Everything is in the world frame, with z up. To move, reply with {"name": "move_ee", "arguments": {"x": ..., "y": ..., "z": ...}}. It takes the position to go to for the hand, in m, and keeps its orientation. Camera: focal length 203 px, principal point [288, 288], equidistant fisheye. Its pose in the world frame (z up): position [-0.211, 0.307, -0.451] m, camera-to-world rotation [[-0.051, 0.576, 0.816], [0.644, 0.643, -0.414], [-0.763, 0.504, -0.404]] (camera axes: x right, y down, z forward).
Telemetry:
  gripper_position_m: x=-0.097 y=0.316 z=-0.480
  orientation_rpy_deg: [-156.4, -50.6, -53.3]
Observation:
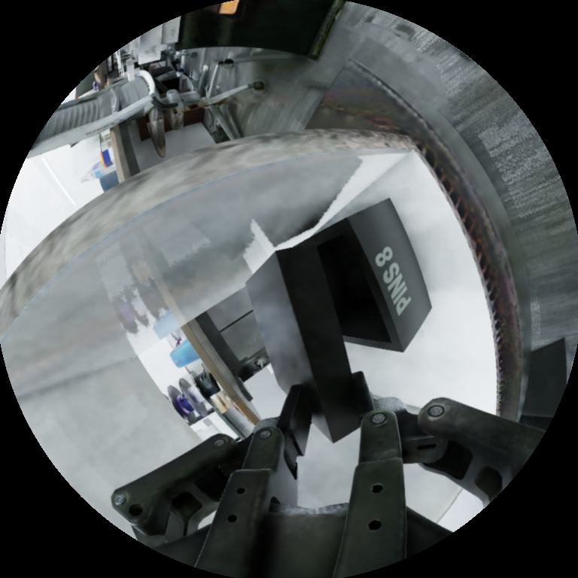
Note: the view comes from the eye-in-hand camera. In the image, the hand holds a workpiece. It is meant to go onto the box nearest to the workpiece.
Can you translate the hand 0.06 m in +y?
{"name": "move_ee", "arguments": {"x": -0.097, "y": 0.376, "z": -0.480}}
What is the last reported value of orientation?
[-156.4, -50.6, -53.3]
